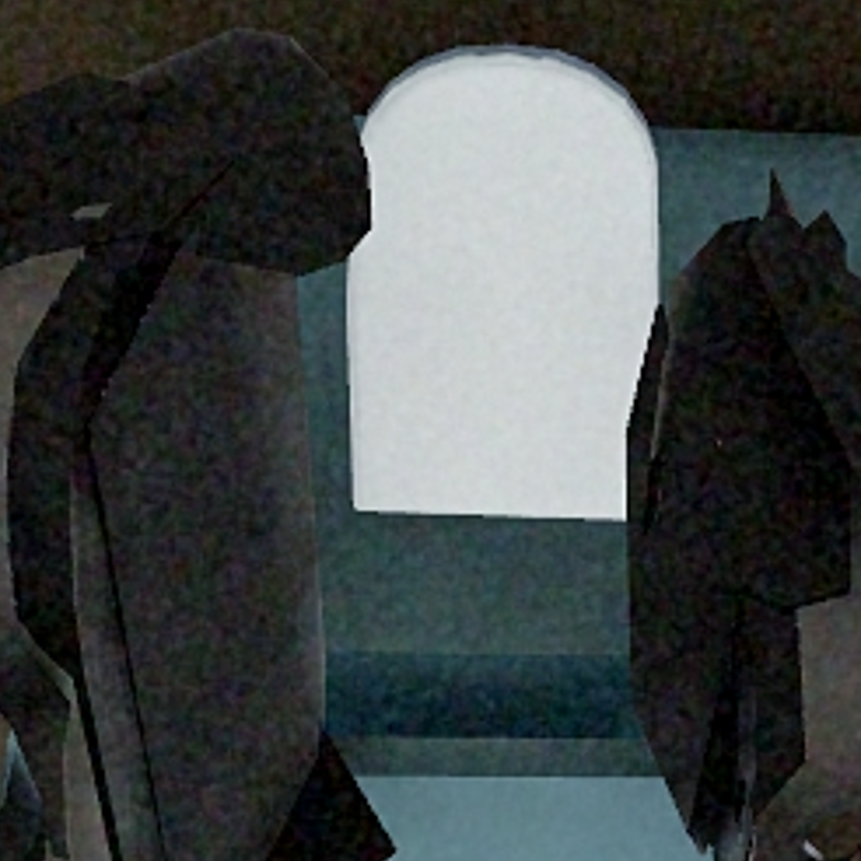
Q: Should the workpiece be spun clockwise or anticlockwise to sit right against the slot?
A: anticlockwise

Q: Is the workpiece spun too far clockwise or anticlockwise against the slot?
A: clockwise

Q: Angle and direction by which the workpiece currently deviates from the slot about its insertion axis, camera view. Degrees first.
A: 5° clockwise

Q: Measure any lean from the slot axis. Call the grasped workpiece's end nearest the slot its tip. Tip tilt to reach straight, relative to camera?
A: 4° away from the camera.

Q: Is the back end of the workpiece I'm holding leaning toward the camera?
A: No.

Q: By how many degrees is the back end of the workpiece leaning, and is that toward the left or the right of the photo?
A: 5°, toward the left.

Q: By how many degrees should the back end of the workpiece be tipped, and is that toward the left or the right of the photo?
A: 5°, toward the right.
